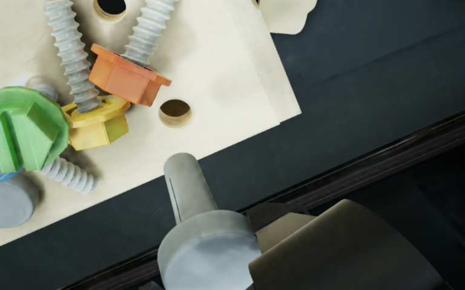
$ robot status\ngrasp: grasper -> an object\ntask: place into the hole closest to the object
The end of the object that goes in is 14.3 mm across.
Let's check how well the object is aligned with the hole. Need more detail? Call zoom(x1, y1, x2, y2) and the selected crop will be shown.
zoom(110, 70, 310, 270)
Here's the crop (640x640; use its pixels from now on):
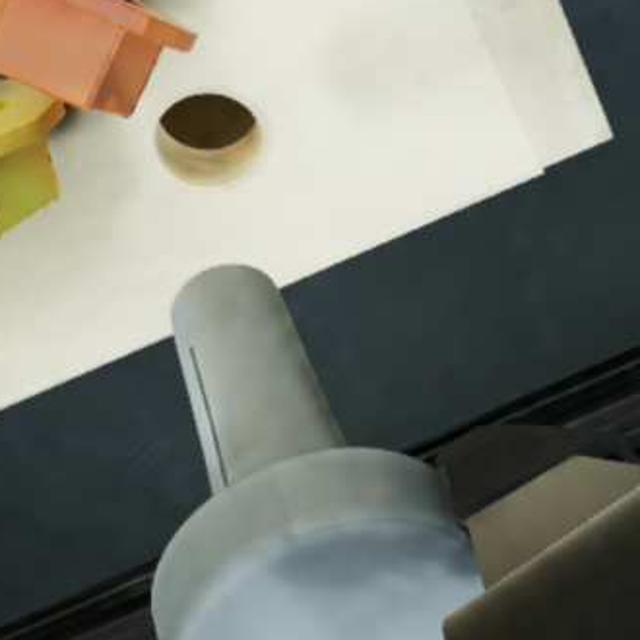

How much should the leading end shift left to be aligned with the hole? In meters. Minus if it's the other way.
0.002

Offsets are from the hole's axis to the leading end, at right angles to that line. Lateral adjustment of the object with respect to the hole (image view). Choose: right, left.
Left

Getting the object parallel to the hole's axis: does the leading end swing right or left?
right

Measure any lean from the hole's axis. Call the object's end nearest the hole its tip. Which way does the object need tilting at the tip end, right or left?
Right

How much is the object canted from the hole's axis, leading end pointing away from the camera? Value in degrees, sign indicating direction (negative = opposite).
0
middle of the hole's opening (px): (208, 141)
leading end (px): (225, 308)
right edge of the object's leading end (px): (280, 300)
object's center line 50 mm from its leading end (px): (327, 607)
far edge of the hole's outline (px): (209, 187)
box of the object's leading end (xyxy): [169, 262, 279, 353]
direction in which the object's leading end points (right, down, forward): [-0.29, -0.54, 0.79]
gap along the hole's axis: 0.042 m
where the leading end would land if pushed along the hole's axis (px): (219, 144)
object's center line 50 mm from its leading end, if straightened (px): (237, 616)
